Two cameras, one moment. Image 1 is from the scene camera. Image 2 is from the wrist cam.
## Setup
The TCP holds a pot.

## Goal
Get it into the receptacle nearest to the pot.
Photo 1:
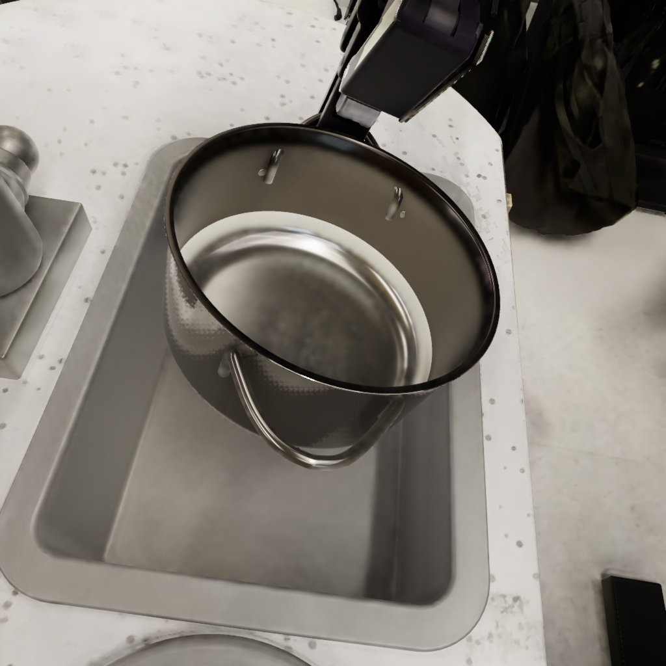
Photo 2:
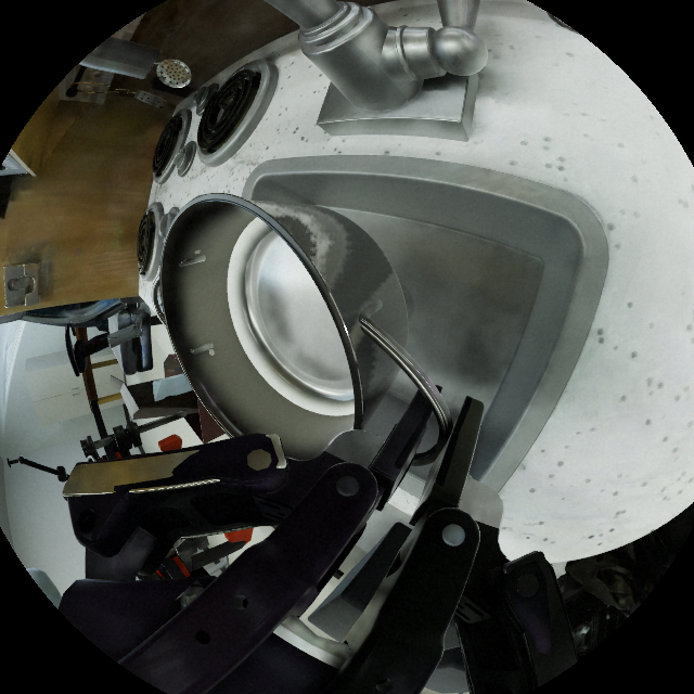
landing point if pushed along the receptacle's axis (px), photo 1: [295, 348]
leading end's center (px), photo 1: [296, 332]
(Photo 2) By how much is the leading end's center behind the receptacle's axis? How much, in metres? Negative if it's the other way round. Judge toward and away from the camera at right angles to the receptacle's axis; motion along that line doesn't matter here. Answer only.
0.011
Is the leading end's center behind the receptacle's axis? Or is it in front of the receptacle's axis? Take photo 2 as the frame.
behind
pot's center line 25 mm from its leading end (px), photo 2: [281, 327]
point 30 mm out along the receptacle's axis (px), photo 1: [289, 290]
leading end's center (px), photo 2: [312, 311]
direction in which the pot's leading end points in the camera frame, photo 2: [0.52, -0.40, 0.75]
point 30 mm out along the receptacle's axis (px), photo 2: [308, 309]
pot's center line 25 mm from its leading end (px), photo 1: [314, 298]
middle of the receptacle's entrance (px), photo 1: [286, 329]
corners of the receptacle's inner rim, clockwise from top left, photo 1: [180, 148], [449, 191], [452, 611], [22, 553]
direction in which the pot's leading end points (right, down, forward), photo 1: [-0.34, 0.56, 0.75]
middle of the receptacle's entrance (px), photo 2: [342, 306]
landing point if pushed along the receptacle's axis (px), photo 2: [327, 310]
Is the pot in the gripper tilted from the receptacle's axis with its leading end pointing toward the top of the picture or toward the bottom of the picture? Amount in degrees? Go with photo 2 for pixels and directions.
14° up
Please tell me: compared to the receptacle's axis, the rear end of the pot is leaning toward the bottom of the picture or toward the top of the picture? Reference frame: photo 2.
down
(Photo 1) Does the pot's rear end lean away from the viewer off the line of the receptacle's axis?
yes
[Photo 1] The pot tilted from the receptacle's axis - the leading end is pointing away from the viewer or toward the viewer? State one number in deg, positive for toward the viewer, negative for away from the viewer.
4
